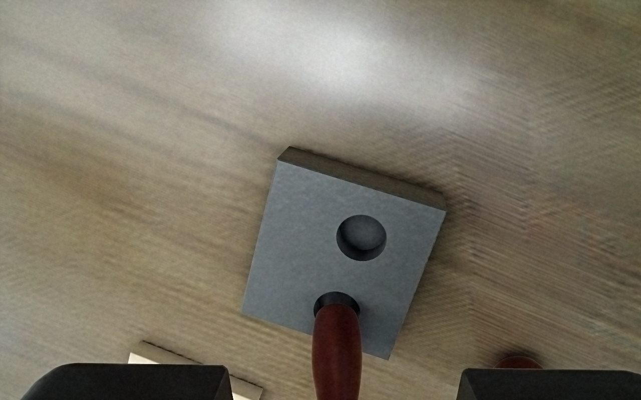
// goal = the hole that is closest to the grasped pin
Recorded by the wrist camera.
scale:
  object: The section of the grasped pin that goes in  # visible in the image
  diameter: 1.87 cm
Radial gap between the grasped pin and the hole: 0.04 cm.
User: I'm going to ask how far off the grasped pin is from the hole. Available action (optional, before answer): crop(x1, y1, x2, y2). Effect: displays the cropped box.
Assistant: crop(240, 250, 390, 400)
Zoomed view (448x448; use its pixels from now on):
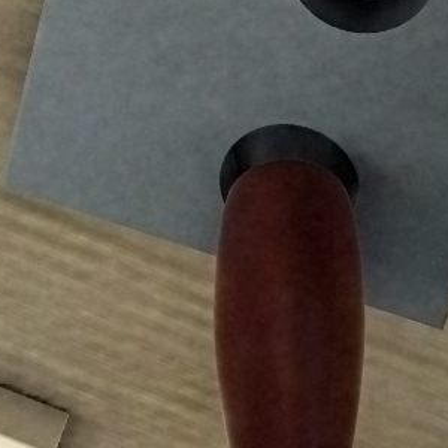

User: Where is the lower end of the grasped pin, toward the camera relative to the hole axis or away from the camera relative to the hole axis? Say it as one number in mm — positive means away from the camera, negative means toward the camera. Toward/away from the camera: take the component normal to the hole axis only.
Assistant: -0.5

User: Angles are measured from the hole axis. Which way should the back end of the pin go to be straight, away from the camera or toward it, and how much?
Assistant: Toward the camera, 13 degrees.

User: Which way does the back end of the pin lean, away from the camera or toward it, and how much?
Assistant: Away from the camera, 13 degrees.

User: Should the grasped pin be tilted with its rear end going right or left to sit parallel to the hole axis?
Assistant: Left

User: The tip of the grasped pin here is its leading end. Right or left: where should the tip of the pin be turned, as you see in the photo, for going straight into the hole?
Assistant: right

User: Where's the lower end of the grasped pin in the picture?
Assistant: (288, 200)

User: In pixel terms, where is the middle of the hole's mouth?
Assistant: (289, 186)

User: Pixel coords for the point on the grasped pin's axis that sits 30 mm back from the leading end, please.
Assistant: (290, 393)

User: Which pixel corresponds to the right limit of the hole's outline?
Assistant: (358, 203)

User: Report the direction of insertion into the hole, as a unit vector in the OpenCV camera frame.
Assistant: [0.16, -0.32, 0.93]

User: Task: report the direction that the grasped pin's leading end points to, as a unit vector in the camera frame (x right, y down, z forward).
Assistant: [0.02, -0.55, 0.83]

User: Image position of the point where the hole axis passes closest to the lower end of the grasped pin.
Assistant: (285, 202)

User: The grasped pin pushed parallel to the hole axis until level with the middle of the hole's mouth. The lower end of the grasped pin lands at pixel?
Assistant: (291, 183)
